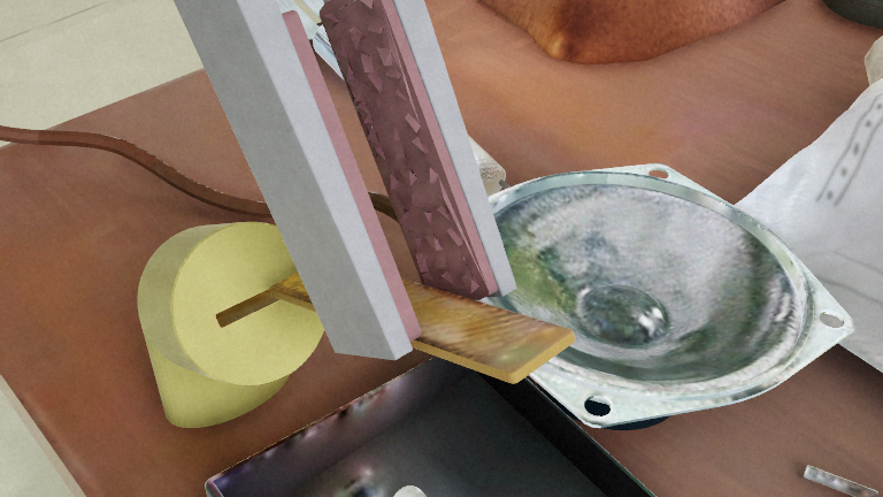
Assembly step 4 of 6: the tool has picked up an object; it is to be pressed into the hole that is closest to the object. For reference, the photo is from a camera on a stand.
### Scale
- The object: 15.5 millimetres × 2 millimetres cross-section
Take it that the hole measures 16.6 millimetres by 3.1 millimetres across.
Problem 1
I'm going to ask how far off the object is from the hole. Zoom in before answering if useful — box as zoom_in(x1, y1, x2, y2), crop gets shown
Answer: zoom_in(170, 107, 560, 497)
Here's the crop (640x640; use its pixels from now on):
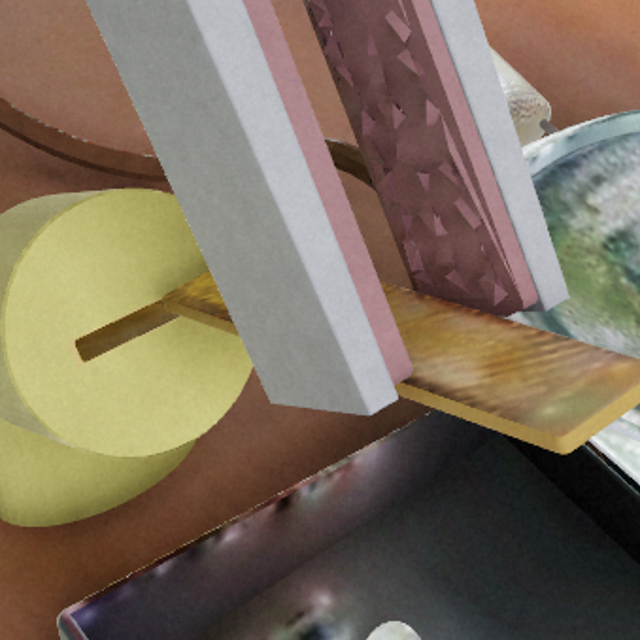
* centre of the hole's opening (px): (137, 323)
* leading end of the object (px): (209, 274)
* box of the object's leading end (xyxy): [156, 242, 260, 308]
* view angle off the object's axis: 32°
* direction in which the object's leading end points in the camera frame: [-0.62, -0.14, 0.77]
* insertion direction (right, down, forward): [-0.50, 0.00, 0.86]
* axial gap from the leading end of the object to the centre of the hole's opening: 3.5 mm
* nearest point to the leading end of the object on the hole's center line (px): (147, 324)
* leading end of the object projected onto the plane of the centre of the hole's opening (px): (199, 274)
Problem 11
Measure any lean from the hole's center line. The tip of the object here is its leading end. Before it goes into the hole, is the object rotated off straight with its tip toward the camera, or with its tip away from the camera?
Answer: It's rotated with its tip toward the camera.
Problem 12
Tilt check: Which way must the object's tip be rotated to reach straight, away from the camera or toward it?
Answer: The tip must be rotated 9° away from the camera.
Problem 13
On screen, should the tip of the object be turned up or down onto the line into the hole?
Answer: down
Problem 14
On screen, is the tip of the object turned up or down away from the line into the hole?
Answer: up
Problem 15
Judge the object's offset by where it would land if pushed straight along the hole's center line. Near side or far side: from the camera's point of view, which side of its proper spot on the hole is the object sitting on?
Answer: Far side
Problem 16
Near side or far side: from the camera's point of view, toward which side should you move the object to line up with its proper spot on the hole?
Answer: Near side
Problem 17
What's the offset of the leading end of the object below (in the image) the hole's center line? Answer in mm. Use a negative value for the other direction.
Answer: -6.9
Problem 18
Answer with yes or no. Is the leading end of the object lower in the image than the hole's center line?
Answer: no
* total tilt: 12°
